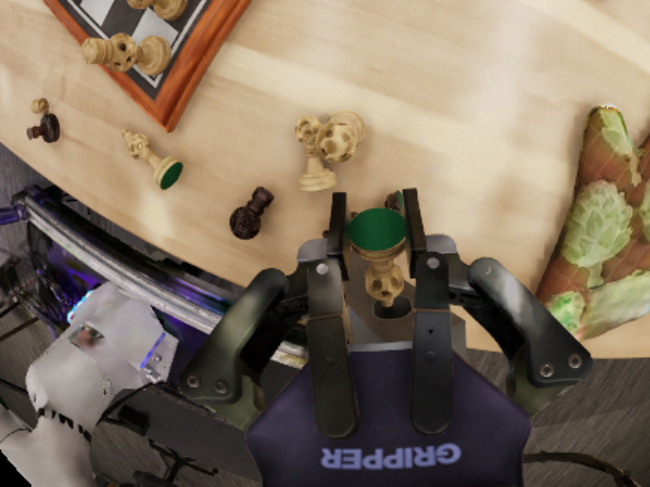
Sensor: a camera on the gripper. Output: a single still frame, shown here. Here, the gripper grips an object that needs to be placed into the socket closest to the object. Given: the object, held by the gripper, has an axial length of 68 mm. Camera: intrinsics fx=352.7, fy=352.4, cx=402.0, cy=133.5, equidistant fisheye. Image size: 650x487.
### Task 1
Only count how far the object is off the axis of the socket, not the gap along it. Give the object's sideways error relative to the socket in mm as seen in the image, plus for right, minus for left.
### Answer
-2.6 mm

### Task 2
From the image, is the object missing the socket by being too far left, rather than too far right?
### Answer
Yes

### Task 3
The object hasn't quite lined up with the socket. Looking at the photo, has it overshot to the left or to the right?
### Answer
It has overshot to the left.

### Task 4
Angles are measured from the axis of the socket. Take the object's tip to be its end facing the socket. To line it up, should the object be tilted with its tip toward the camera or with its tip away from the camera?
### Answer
Tilt it 21.2° with its tip toward the camera.
